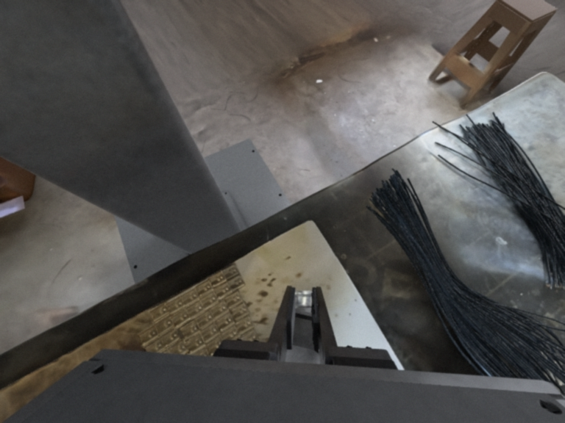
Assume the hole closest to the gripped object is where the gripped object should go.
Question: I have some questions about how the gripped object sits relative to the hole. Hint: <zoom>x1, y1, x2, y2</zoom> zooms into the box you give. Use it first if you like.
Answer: <zoom>240, 260, 340, 360</zoom>
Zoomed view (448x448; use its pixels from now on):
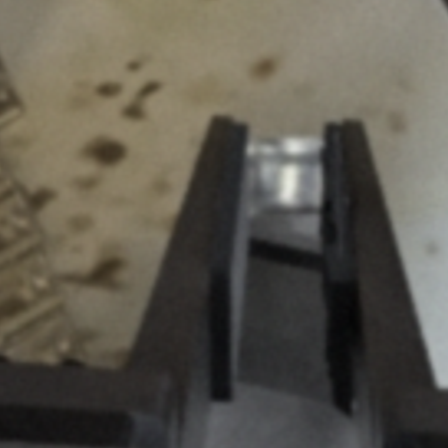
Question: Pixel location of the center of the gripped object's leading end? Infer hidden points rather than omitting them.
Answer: (287, 211)
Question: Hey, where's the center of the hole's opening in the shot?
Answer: (279, 253)
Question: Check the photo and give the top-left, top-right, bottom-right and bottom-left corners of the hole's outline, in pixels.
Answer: (232, 233), (327, 254), (328, 274), (230, 251)
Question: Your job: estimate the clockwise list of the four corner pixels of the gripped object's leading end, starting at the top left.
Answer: (241, 205), (328, 203), (333, 216), (244, 219)
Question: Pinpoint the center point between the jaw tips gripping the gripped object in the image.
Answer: (286, 173)
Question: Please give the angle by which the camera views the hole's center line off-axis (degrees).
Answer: 61
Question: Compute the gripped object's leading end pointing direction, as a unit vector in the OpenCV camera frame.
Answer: [0.01, 1.00, 0.09]
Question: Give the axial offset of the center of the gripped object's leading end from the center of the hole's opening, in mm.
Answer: 8.0
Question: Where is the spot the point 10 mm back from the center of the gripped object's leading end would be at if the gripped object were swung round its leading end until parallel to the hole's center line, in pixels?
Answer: (296, 158)
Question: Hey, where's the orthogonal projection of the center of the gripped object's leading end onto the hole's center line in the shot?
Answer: (287, 211)
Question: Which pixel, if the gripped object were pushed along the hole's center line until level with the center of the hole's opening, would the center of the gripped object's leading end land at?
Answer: (279, 253)
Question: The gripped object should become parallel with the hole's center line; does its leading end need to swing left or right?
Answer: Left
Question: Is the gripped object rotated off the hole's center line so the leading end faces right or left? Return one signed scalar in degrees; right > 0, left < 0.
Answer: 10
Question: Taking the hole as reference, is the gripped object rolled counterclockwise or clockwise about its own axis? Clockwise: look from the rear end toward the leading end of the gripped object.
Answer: Counterclockwise
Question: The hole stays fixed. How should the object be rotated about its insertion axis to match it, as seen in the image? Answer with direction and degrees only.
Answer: clockwise 9 degrees
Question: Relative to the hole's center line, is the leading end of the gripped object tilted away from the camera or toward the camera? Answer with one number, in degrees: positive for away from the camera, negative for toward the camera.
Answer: 2
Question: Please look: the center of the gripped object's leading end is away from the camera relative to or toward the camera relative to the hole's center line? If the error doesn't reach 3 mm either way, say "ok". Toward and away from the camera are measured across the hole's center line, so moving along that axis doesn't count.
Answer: ok
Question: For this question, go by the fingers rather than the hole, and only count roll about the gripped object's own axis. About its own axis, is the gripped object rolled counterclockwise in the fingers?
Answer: Yes
